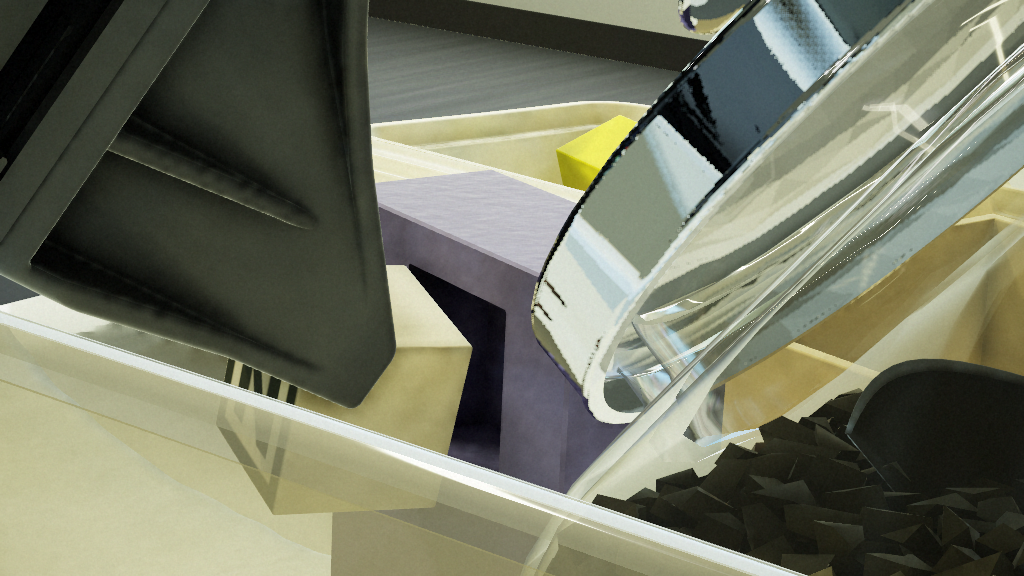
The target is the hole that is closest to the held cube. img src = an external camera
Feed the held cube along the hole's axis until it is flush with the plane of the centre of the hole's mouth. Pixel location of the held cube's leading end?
(446, 380)
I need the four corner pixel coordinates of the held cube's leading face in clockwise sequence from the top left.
(406, 264), (475, 345), (436, 508), (371, 421)
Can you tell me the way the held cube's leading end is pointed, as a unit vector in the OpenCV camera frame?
[0.88, 0.00, 0.47]
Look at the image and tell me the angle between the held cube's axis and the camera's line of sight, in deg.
64°
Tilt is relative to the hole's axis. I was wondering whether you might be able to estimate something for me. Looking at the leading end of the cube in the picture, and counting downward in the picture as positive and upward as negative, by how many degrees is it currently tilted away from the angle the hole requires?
+7°
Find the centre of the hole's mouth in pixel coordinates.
(452, 375)
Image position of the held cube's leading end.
(421, 385)
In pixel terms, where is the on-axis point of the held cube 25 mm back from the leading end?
(283, 387)
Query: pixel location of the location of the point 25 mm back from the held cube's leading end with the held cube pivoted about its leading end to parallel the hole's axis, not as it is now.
(291, 406)
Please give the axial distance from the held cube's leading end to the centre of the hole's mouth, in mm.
5 mm
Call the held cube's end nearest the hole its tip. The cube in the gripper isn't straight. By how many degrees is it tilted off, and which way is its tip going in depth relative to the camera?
5°, tip toward the camera
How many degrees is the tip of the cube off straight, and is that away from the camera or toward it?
5°, toward the camera
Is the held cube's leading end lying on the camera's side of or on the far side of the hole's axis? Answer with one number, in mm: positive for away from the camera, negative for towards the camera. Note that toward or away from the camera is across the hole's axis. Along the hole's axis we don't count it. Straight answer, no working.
2
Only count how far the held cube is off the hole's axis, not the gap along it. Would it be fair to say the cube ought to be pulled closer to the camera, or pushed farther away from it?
pulled
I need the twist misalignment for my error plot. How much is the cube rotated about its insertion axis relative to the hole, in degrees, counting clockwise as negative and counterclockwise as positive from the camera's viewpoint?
-12°
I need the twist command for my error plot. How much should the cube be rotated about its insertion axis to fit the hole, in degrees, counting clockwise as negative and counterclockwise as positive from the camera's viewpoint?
12°
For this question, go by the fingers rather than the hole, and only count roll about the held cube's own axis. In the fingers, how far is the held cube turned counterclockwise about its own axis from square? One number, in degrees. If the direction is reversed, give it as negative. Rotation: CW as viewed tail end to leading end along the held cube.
-1
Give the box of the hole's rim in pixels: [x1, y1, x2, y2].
[402, 263, 506, 492]
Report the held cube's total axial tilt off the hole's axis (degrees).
9°
